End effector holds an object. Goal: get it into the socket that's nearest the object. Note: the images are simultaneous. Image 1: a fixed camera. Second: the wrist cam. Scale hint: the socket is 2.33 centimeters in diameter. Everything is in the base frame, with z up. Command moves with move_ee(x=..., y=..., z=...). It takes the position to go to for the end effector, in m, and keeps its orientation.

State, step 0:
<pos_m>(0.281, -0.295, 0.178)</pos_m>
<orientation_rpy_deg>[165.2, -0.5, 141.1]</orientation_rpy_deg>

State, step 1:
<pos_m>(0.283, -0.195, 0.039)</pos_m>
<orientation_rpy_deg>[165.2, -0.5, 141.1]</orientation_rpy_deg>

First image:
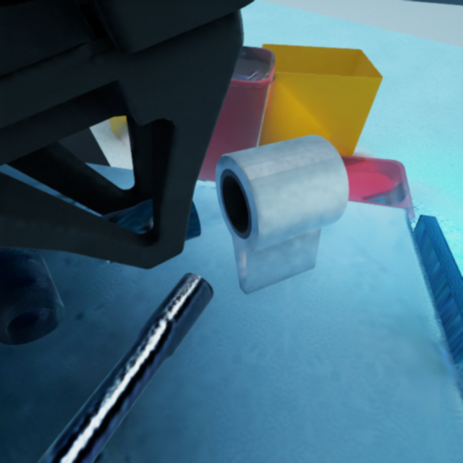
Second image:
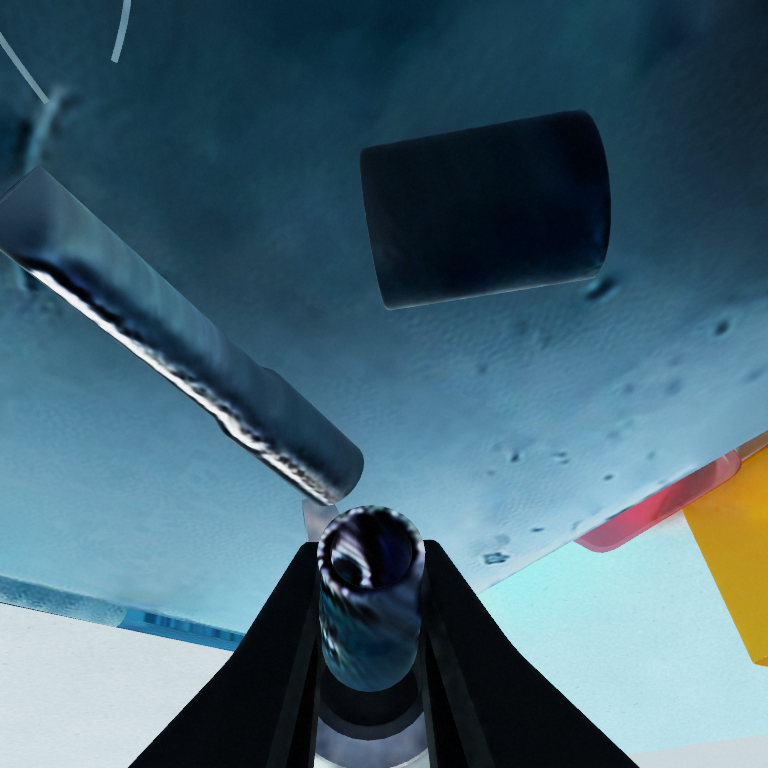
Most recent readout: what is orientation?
[165.2, -0.5, 141.1]

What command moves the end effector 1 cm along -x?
move_ee(x=0.273, y=-0.195, z=0.039)
